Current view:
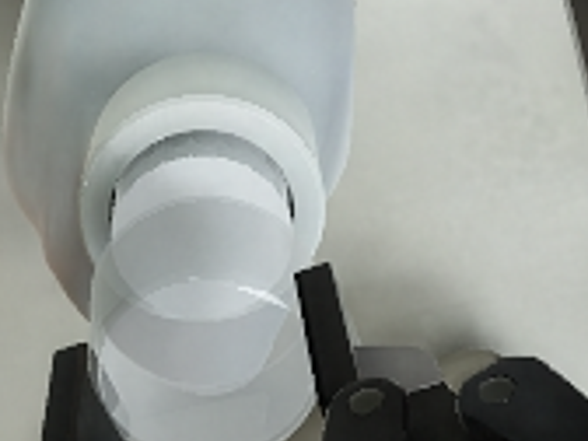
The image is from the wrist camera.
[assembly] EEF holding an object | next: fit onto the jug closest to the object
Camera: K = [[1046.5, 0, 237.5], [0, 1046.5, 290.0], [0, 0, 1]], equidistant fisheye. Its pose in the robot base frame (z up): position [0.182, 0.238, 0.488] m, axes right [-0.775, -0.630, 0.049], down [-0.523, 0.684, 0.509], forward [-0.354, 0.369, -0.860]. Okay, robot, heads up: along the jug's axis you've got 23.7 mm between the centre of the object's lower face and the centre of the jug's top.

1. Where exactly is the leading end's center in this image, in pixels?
x=204, y=296

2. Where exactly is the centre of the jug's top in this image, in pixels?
x=201, y=241

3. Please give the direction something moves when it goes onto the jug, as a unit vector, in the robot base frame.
[0.00, 0.00, -1.00]

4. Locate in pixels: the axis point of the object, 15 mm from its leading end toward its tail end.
x=206, y=341

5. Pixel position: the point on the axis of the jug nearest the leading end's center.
x=204, y=297

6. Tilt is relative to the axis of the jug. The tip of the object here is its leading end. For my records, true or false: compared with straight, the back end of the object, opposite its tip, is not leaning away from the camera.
False

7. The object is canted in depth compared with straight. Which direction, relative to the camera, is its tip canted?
Toward the camera

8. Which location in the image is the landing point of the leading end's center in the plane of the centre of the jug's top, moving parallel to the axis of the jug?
x=202, y=240
